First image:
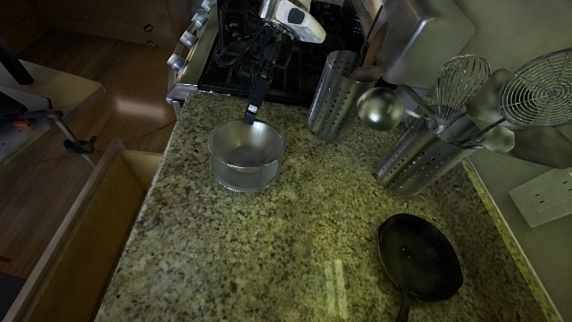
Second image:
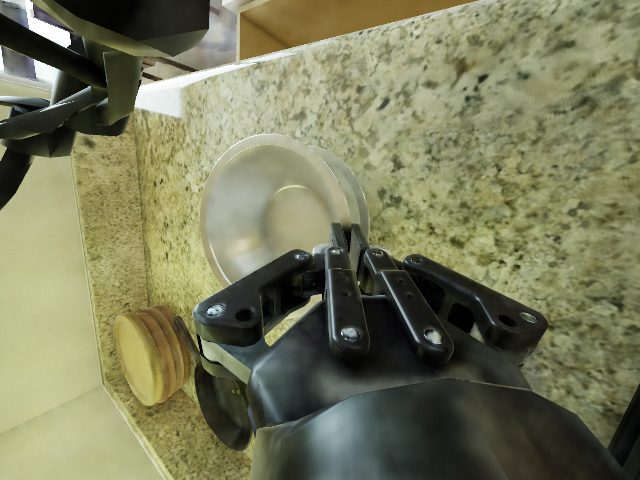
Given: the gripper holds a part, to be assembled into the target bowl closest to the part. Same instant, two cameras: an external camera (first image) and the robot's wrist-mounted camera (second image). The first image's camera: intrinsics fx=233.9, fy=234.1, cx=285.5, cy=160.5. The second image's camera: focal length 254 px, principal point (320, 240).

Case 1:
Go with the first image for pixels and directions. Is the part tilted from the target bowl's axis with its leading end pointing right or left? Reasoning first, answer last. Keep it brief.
Leading end at (247, 158)
30 mm back along its center line: (247, 147)
If it were straight, that would be at (248, 149)
The difference has a component of 0.7 px left
At about 0.54 px/mm, that's 0.7 / 0.54 = 1.3 mm
Its rear end leans asin(1.3 / 30) = 2° that way, so its leading end points right
Answer: Right
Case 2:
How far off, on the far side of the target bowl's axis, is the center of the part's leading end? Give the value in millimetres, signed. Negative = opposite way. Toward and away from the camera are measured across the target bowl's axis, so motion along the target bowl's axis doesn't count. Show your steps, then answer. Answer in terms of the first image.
The first image: leading end at (247, 158), target bowl at (246, 160)
The second image: leading end at (296, 225), target bowl at (300, 223)
Let g be the gap along the axis, d the offset away from the first image's camera, and s the offset to the right in the first image
s ≈ 1.5 mm
In the first image it looks 4.0 mm out along the axis: 0.59 g + 0.81 d = 4.0
In the second image it looks 3.9 mm out along the axis: 0.65 g - 0.74 d + 0.2 s = 3.9
Solving: g = 6.1 mm, d = 0.5 mm
Answer: +0.5
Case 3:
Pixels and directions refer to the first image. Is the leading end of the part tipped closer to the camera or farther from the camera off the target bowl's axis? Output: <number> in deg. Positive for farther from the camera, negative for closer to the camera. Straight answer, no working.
-9
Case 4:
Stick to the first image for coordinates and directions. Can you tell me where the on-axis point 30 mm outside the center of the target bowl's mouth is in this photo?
(247, 151)
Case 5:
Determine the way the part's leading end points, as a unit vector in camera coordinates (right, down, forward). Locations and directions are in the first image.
[-0.13, 0.71, 0.70]
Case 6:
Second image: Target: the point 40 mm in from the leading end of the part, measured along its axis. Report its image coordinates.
(270, 229)
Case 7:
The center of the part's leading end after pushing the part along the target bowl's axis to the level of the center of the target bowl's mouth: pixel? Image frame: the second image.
(300, 224)
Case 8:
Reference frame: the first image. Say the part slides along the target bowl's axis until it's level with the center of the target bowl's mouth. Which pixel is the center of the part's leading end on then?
(247, 160)
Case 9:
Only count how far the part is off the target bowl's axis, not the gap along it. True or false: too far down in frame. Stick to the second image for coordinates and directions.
True
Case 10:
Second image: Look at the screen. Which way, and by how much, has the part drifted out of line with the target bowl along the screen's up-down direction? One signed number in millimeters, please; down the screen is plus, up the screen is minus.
+1.6 mm
